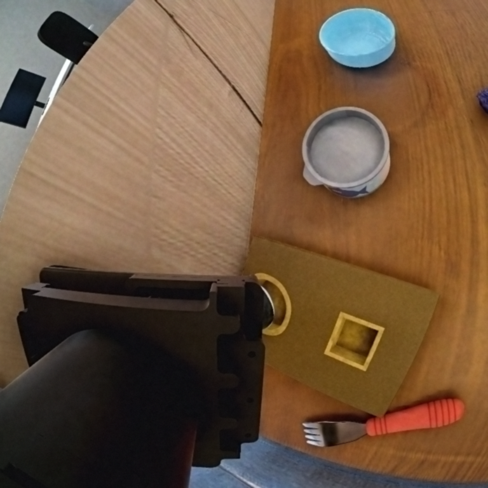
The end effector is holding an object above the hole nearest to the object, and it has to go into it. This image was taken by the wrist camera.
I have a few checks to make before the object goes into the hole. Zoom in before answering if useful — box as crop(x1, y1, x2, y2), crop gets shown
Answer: crop(220, 240, 330, 350)
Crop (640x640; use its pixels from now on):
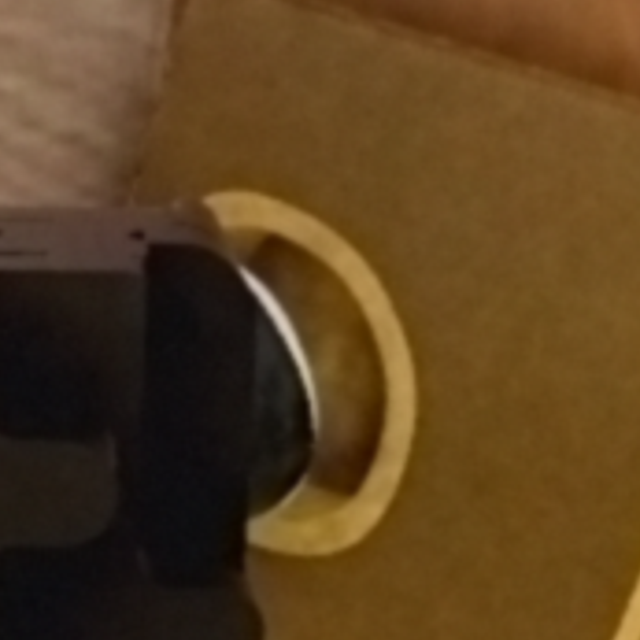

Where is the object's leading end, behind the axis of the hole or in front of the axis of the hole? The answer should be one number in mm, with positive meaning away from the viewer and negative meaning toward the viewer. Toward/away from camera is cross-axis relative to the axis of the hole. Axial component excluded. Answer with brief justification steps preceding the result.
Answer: Leading end at (238, 377), hole at (268, 373)
Gap along the axis ≈ 7.2 mm
Pushed straight in, it lands at (266, 371)
Its miss has a component of 1.4 px away from the viewer
Scale that way ≈ 6.6 px/mm
Offset = 1.4 / 6.6 = 0.2 mm
=> 0.2

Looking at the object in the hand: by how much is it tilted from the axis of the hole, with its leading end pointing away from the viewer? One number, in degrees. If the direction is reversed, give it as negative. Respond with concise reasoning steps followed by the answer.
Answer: Leading end at (238, 377)
10 mm back along its center line: (179, 392)
If it were straight, that would be at (197, 385)
The difference has a component of 21.7 px away from the viewer
At about 6.86 px/mm, that's 21.7 / 6.86 = 3.2 mm
Its back end leans asin(3.2 / 10) = 19° that way, so its leading end points toward the viewer
=> -19

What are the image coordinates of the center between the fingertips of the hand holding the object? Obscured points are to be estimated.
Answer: (101, 410)

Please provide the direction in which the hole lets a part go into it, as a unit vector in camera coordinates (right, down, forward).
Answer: [0.56, 0.10, 0.82]

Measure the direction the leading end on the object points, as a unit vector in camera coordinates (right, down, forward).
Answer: [0.78, -0.04, 0.63]

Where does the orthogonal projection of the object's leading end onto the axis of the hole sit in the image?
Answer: (240, 379)
